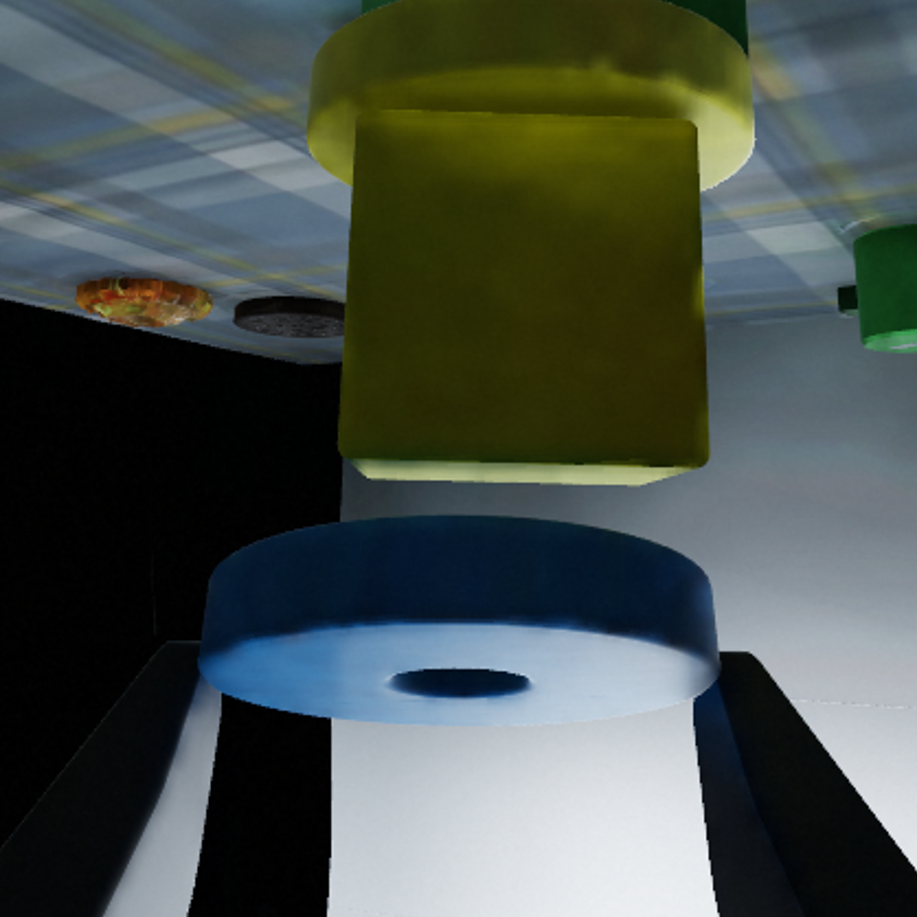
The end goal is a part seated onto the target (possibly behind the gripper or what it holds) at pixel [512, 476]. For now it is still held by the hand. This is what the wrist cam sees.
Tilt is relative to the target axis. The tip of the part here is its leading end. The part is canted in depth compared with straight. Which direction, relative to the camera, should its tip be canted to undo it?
Toward the camera
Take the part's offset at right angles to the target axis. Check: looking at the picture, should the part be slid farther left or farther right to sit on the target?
Farther right
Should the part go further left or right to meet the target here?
right
